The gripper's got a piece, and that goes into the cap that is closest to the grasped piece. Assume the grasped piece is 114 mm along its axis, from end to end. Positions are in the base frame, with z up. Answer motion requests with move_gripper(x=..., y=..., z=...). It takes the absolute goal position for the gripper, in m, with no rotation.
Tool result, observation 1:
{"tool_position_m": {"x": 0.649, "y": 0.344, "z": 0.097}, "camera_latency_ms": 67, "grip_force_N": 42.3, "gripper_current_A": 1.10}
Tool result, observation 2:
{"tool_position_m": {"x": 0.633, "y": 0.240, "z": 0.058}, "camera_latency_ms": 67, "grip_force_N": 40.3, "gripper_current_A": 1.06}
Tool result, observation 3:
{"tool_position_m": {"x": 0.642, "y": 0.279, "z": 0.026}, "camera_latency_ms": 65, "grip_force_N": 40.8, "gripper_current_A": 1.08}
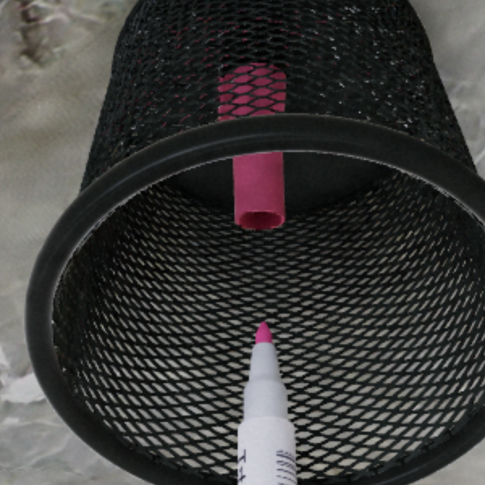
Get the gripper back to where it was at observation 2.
move_gripper(x=0.633, y=0.240, z=0.058)
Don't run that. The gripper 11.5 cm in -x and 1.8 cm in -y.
move_gripper(x=0.527, y=0.261, z=0.026)
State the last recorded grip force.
40.8 N
